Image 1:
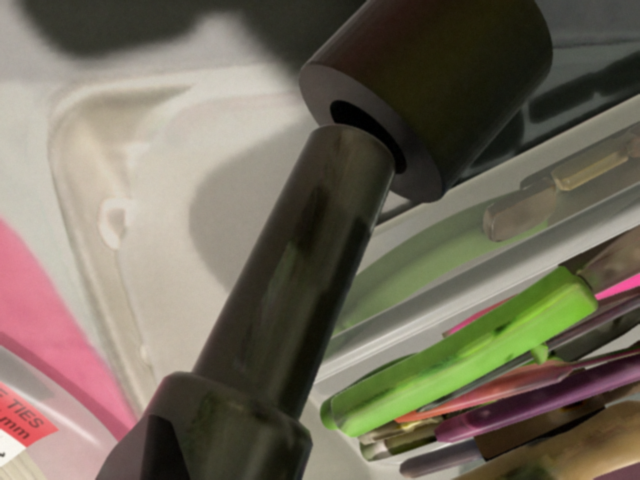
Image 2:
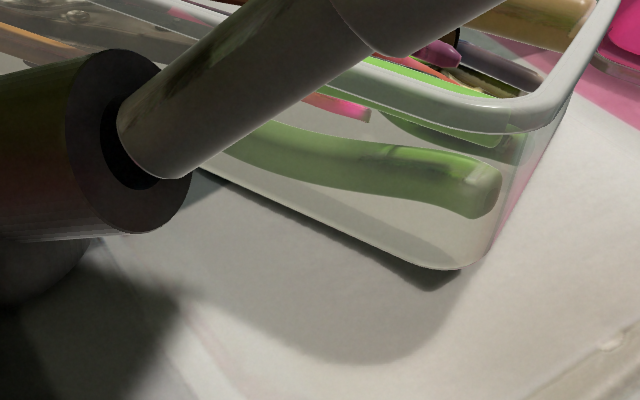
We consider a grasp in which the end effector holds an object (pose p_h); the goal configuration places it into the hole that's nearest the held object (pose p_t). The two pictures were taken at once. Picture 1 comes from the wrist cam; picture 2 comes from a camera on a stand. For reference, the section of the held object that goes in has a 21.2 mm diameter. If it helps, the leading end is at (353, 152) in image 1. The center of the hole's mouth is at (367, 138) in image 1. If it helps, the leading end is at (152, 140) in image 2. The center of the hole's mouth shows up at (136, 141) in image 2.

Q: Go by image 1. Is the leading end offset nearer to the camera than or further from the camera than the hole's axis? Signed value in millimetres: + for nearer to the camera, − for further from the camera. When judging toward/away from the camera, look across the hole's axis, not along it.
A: -0.3
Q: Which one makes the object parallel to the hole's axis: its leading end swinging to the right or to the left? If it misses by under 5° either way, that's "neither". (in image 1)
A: Right
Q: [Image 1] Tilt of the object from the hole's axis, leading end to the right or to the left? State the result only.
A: Left
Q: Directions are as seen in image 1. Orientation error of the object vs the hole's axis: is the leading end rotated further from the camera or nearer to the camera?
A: Further
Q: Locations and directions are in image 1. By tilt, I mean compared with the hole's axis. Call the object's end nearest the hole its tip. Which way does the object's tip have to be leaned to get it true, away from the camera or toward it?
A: Toward
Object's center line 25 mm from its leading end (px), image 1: (309, 250)
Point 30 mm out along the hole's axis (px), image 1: (275, 237)
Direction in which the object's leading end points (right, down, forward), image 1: [0.37, -0.85, 0.37]
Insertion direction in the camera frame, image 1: [0.66, -0.73, 0.17]
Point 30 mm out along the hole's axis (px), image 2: (247, 124)
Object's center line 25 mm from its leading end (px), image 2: (231, 82)
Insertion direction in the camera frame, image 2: [-0.88, 0.08, 0.48]
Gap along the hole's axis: 4.5 mm
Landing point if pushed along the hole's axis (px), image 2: (136, 142)
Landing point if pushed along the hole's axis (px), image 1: (366, 138)
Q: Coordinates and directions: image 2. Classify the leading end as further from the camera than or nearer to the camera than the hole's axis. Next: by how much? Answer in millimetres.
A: 0.1 mm further
